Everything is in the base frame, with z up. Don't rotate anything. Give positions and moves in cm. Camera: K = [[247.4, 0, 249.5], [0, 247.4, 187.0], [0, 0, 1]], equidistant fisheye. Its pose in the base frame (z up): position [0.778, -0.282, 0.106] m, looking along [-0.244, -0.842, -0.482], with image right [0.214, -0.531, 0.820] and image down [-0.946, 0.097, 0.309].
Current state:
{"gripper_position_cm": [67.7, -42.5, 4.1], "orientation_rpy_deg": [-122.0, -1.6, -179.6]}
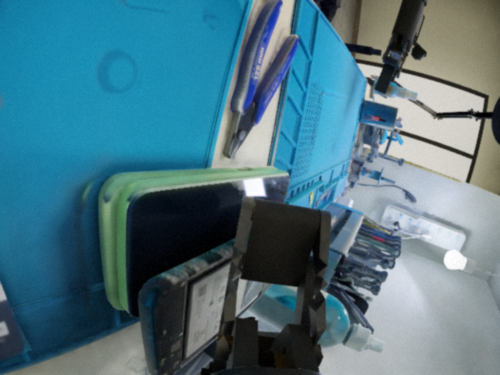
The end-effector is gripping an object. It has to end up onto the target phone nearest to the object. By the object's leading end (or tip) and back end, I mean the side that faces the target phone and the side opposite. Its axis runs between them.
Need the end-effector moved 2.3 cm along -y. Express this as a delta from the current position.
[0.0, -2.3, 0.0]

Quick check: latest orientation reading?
[-122.0, -1.6, -179.6]
